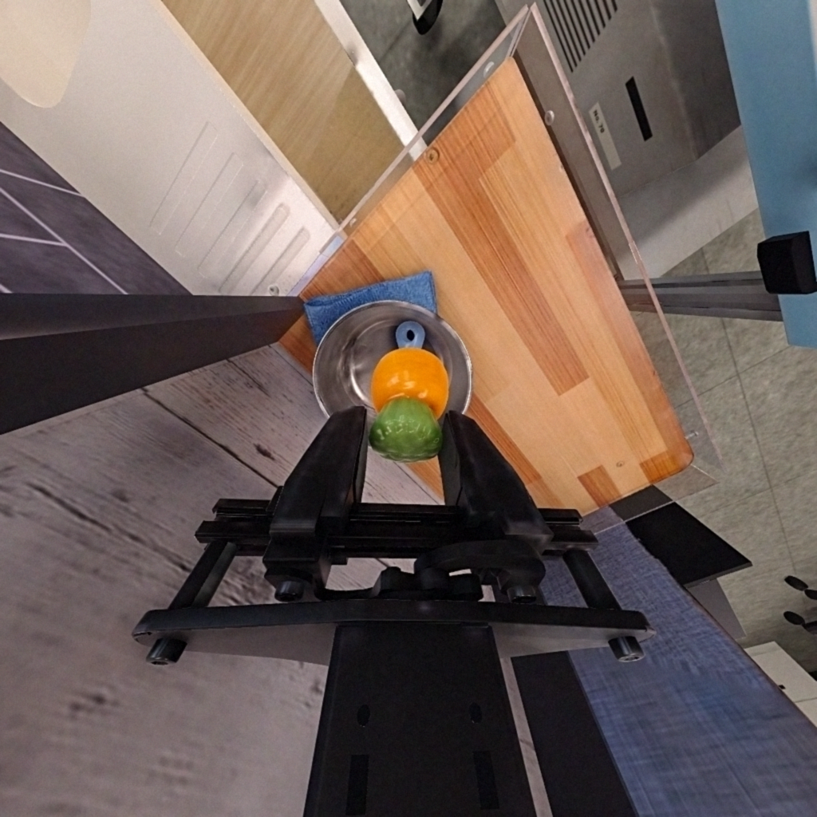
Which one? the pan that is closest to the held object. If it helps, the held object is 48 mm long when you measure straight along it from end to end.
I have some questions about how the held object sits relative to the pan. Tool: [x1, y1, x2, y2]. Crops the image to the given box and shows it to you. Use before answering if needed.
[220, 120, 600, 500]
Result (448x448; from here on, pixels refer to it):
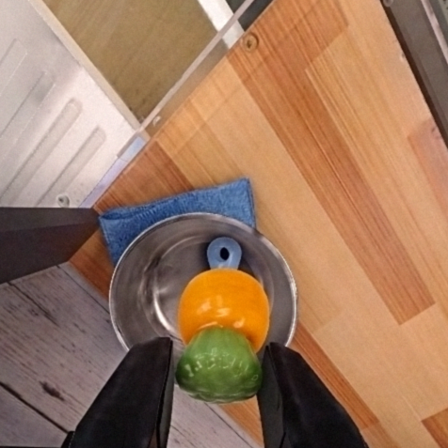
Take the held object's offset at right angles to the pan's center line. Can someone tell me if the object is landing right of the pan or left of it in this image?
It's landing right of it.
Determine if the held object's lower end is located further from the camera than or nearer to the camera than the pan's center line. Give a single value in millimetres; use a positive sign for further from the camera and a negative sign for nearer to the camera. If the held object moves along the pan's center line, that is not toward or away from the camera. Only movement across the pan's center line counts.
-23.8
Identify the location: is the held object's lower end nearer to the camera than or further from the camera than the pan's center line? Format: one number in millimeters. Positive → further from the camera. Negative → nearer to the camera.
-23.8
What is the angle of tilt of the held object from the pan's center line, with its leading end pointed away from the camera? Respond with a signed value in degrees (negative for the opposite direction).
-25
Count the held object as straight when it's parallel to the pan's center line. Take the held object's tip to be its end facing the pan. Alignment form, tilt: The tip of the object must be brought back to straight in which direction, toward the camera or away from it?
The tip must be brought back 25° away from the camera.
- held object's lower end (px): (224, 299)
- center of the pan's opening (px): (204, 315)
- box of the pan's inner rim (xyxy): [114, 219, 294, 388]
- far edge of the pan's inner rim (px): (195, 388)
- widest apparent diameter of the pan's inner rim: 181 px
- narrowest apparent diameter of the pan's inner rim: 168 px
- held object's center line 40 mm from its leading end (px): (221, 372)
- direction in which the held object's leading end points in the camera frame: [0.03, -0.76, 0.65]
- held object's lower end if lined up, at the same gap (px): (199, 342)
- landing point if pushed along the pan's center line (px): (225, 279)
